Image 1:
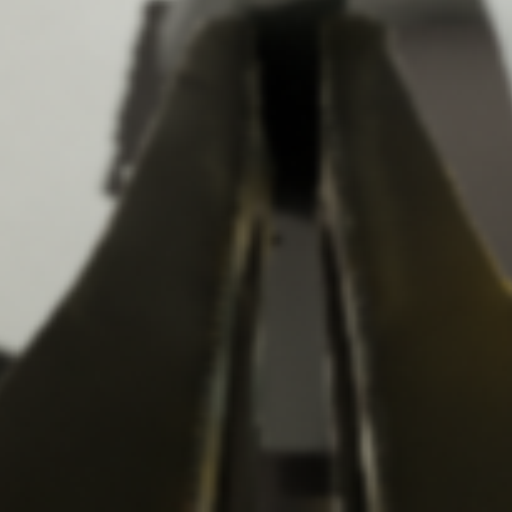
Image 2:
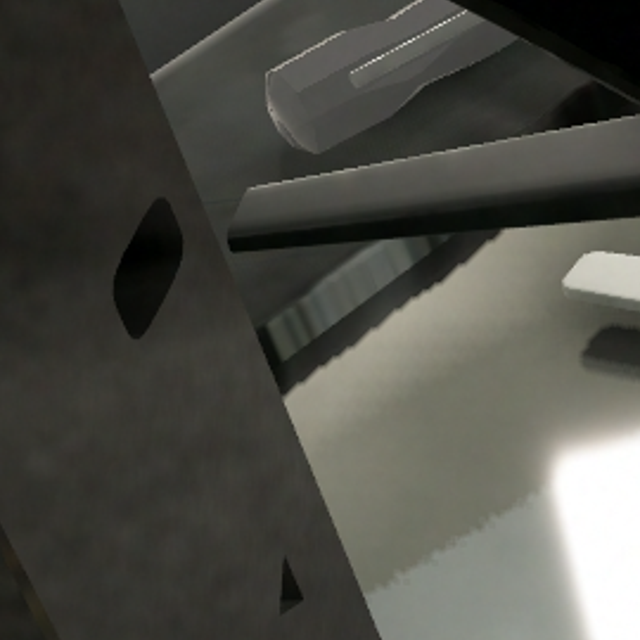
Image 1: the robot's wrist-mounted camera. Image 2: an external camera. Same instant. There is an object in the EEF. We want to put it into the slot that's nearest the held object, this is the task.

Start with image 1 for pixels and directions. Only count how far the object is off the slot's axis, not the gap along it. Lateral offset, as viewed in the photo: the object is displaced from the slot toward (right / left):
Left
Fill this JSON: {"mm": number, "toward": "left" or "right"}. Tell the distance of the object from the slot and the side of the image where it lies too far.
{"mm": 4.2, "toward": "left"}
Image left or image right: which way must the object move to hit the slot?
Image right
